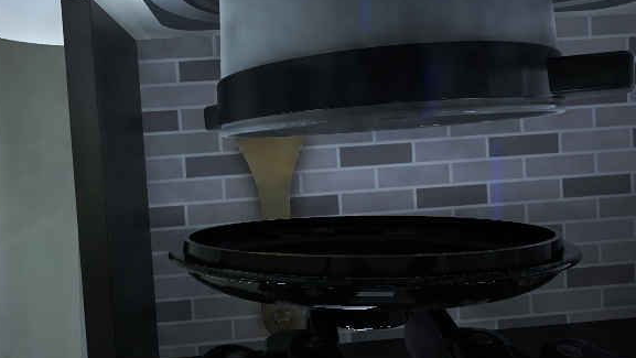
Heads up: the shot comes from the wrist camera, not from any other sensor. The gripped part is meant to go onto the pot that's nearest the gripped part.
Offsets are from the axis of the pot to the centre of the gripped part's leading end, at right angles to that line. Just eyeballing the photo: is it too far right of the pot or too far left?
It's too far left.
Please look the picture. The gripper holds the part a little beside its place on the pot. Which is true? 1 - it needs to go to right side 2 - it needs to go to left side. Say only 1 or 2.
1
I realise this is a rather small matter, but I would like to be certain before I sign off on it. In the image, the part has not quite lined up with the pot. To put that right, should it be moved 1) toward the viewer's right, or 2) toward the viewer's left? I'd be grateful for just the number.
1
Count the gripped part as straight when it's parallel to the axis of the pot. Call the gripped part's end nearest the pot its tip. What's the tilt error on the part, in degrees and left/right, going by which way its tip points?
2° right
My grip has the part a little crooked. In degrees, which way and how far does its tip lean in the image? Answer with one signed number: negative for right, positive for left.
-2°
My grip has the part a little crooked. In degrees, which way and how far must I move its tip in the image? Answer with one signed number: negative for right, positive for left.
2°
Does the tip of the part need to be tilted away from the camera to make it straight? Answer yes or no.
no
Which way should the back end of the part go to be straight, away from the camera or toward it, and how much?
Away from the camera, 4 degrees.
